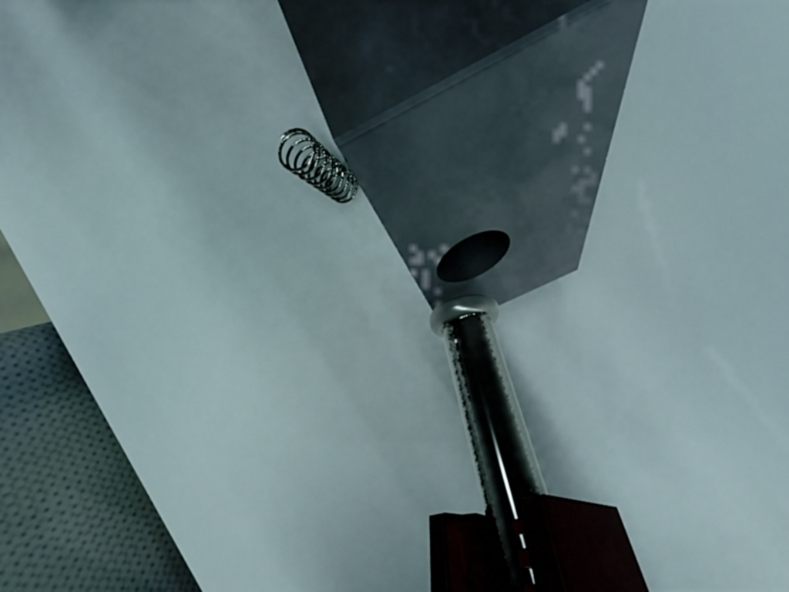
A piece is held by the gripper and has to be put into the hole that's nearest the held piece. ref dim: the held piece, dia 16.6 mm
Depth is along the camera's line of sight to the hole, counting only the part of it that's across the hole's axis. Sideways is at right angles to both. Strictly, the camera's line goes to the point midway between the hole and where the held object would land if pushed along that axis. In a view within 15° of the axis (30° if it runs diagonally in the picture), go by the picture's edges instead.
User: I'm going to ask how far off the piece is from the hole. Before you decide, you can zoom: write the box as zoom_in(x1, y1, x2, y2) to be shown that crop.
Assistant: zoom_in(300, 170, 720, 590)
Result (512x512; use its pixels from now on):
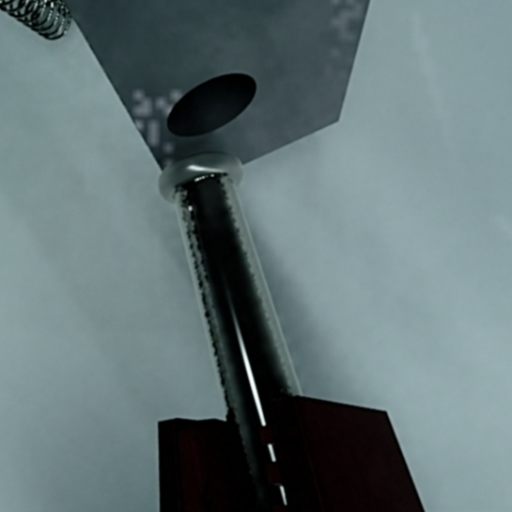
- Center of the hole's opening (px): [211, 107]
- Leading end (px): [198, 172]
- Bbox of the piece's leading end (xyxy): [156, 149, 240, 192]
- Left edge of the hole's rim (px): [169, 129]
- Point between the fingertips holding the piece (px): [269, 423]
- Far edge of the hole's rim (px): [220, 127]
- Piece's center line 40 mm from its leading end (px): [262, 402]
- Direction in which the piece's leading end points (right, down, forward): [-0.15, -0.84, 0.51]
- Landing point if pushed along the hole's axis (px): [183, 142]
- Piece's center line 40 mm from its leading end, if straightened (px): [305, 389]

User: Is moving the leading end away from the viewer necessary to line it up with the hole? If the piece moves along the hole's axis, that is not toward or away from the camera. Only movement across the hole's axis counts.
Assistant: No

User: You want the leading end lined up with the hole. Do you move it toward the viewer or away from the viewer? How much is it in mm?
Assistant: Toward, 7.3 mm

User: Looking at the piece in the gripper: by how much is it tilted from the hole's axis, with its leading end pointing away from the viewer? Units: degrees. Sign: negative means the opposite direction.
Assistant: 4

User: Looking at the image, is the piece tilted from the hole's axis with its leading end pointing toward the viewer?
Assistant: No
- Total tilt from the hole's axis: 10 degrees
